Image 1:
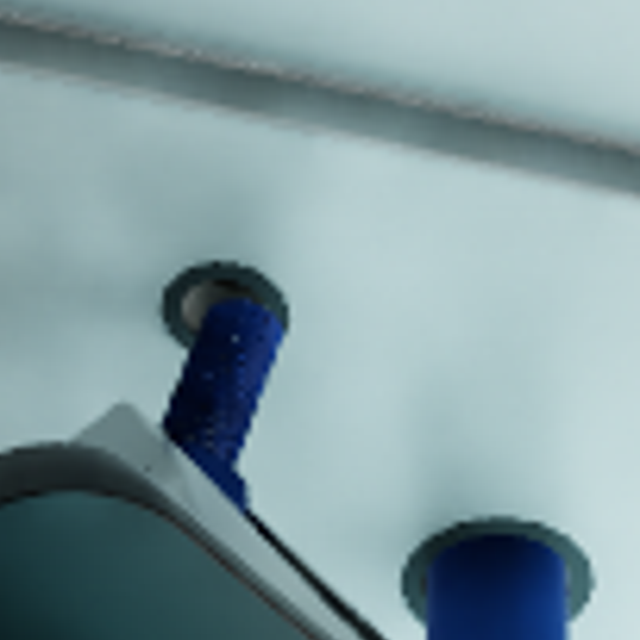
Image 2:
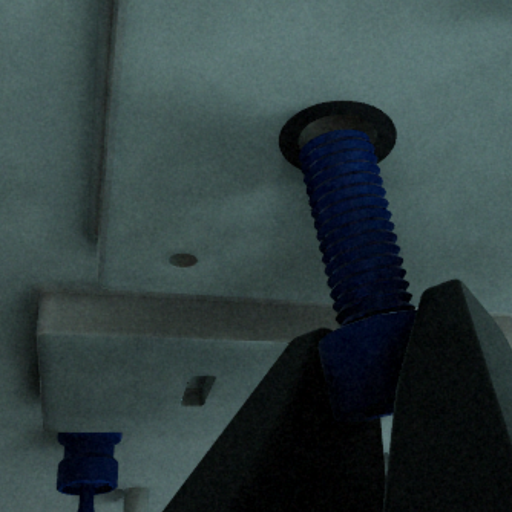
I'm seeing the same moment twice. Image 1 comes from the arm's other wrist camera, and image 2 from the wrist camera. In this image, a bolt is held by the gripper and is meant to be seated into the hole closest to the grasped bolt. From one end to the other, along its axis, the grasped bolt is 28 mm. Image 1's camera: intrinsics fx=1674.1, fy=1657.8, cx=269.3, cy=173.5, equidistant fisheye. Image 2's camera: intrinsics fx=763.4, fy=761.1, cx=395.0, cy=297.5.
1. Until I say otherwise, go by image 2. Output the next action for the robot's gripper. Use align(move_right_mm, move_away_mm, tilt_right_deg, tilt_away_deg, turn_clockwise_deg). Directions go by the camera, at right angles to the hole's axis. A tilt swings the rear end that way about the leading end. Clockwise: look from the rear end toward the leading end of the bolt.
align(0.4, 2.3, -7, -12, 0)
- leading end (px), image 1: (243, 326)
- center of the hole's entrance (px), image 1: (224, 313)
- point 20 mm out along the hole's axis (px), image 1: (201, 445)
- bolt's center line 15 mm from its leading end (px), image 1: (200, 438)
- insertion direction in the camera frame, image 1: [0.09, -0.54, 0.83]
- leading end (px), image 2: (335, 148)
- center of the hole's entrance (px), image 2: (338, 141)
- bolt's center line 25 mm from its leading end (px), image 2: (390, 373)
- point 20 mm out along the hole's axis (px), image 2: (356, 300)
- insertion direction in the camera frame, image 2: [-0.12, -0.89, 0.44]
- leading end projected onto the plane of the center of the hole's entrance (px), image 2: (333, 127)
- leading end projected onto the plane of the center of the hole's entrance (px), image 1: (246, 309)

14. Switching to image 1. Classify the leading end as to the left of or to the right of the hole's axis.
right

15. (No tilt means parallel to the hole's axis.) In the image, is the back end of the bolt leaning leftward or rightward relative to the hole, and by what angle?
Leftward, 8.8°
